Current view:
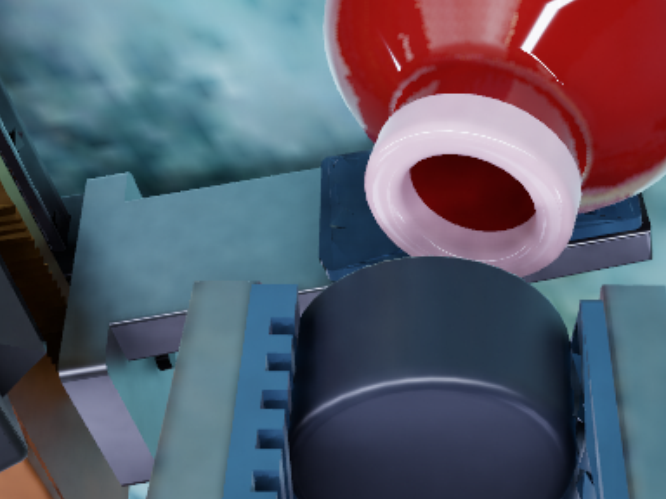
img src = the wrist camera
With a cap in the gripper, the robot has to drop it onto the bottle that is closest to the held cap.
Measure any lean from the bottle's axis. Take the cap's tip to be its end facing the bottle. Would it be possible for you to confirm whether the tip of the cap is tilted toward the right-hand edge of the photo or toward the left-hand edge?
It is tilted toward the left-hand edge.
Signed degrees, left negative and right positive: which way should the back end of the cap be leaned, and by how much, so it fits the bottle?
-13°
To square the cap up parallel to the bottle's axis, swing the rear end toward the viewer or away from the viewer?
away
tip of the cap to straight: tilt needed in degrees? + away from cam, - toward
-7°
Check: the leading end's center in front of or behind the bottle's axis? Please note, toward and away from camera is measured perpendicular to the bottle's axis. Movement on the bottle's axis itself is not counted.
behind
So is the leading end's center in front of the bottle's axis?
no
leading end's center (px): [431, 354]
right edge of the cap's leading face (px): [565, 373]
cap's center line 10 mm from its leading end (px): [431, 438]
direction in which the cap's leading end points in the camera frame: [-0.04, -0.68, 0.73]
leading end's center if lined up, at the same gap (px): [422, 340]
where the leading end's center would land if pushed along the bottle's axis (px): [473, 224]
